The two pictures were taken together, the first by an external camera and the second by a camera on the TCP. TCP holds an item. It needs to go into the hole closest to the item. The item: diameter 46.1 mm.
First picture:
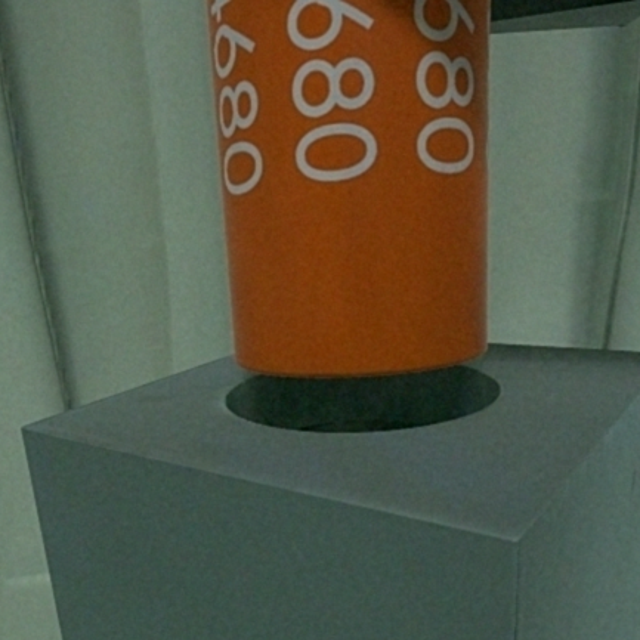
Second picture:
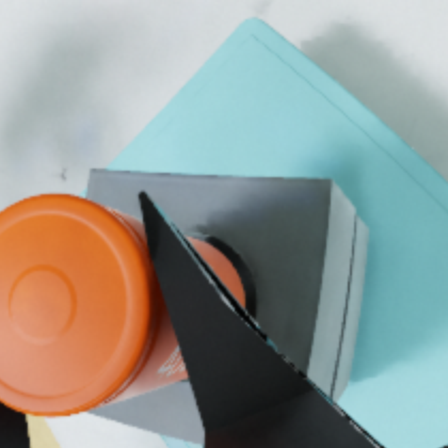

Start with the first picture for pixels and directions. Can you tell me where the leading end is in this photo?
(357, 355)
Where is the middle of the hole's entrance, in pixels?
(358, 388)
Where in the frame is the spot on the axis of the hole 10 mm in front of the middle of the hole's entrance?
(356, 337)
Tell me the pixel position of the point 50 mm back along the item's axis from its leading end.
(346, 64)
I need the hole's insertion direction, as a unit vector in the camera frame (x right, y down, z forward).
[0.09, 0.95, 0.31]
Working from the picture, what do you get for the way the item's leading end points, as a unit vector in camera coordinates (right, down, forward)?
[0.08, 0.97, 0.24]
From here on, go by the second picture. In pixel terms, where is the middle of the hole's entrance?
(181, 307)
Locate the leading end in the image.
(175, 307)
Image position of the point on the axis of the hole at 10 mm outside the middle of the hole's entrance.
(170, 308)
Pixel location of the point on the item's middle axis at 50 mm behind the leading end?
(106, 307)
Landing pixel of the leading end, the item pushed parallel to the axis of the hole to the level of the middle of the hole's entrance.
(182, 307)
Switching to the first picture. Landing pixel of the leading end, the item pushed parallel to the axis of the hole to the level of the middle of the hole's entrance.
(358, 388)
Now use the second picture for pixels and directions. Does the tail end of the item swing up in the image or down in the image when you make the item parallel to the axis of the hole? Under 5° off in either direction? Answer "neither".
neither
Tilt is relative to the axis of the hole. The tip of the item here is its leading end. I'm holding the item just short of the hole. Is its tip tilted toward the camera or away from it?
Away from the camera.
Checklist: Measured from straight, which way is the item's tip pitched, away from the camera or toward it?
The tip is pitched 4° away from the camera.
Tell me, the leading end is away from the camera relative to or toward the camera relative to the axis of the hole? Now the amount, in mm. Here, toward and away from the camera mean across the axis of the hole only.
0 mm
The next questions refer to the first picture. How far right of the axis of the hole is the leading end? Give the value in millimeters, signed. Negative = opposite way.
0
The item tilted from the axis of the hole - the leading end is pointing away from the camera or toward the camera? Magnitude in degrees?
Toward, 4°
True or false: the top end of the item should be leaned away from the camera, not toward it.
False
